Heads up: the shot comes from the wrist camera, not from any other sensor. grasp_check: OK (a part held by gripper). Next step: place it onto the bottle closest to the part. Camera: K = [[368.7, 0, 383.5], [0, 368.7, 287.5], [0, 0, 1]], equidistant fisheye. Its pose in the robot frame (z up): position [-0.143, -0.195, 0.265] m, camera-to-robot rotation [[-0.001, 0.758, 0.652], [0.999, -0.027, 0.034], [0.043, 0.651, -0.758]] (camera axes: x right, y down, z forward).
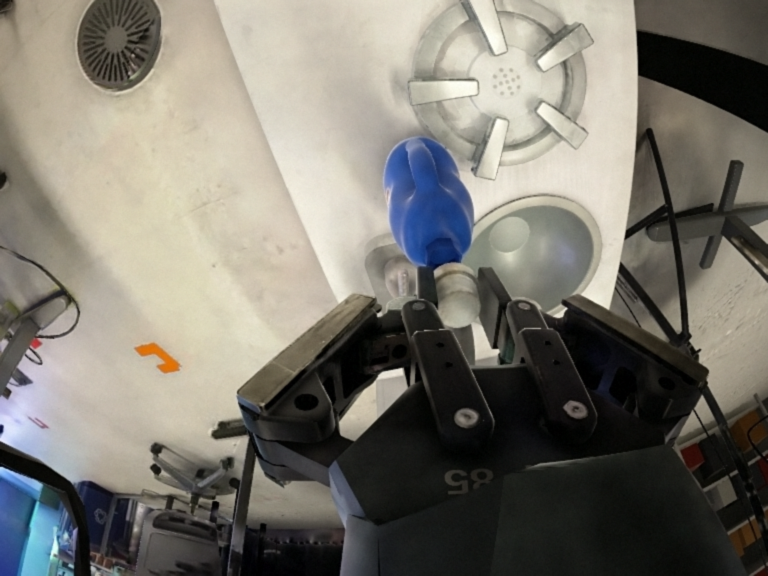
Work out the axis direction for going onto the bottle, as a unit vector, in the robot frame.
[0.00, 0.00, -1.00]

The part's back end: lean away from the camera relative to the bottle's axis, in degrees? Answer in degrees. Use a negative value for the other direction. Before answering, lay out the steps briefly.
Leading end at (452,285)
20 mm back along its center line: (457,305)
If it were straight, that would be at (460,314)
The difference has a component of 8.0 px closer to the camera
At about 1.57 px/mm, that's 8.0 / 1.57 = 5.1 mm
Its back end leans asin(5.1 / 20) = 15° that way, so its leading end points farther from the camera
=> -15

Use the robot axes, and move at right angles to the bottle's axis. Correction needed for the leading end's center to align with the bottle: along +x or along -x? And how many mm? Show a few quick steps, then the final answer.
Move right ≈ -0.5 mm, along [-0.32, 0.95, 0.00]
Move farther from the camera ≈ -0.4 mm, along [0.95, 0.32, 0.00]
x: -0.5 × -0.32 + -0.4 × 0.95 = -0.2 mm
=> 0.2 mm -x

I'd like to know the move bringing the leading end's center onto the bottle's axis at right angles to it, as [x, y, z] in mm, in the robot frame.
[-0.2, -0.6, 0.0]

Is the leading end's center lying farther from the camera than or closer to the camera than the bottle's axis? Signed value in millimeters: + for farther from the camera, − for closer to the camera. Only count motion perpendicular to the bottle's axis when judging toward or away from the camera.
+0.4

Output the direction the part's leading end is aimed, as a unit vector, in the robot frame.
[0.24, 0.09, -0.97]

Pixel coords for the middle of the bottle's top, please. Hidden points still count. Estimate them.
(444,261)

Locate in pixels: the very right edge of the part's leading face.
(476,278)

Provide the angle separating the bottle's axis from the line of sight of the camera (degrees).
38

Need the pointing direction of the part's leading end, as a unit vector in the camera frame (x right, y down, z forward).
[0.04, -0.45, 0.89]

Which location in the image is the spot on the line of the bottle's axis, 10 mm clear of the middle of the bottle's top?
(447,272)

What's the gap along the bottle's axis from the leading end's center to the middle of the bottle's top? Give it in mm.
19.5 mm

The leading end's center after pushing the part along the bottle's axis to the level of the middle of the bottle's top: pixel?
(445,261)
